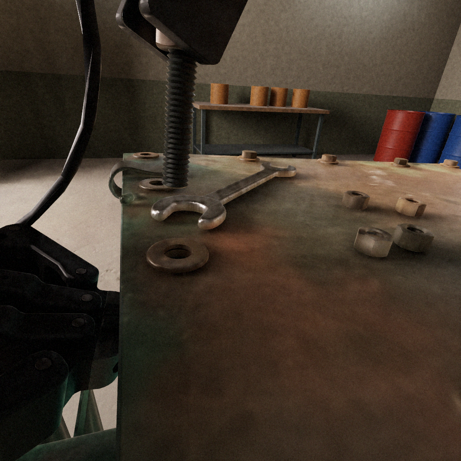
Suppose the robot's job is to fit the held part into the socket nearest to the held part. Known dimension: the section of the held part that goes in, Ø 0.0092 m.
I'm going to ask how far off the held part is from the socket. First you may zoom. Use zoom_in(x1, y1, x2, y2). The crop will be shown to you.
zoom_in(40, 60, 320, 340)
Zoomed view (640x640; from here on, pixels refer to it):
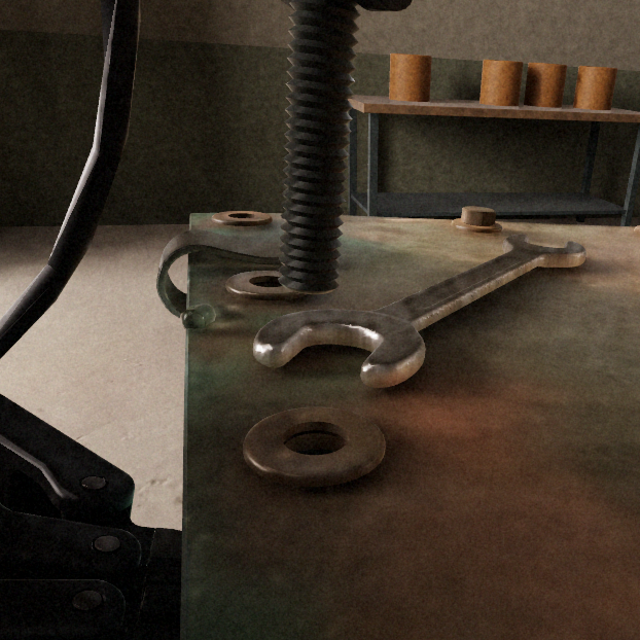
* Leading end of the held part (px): (308, 287)
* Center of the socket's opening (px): (315, 438)
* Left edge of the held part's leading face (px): (277, 284)
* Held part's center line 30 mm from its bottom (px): (321, 69)
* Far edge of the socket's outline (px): (315, 422)
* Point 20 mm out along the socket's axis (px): (318, 328)
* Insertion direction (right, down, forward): [-0.10, 0.90, 0.43]
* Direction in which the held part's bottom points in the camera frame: [-0.14, 0.90, 0.40]
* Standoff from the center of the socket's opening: 27 mm
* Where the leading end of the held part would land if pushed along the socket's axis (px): (306, 439)

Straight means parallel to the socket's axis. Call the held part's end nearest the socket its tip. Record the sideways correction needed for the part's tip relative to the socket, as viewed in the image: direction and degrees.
Right, 2°

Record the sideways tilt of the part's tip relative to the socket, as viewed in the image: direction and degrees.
Left, 2°

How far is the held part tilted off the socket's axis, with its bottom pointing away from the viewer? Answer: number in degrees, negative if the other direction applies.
-1
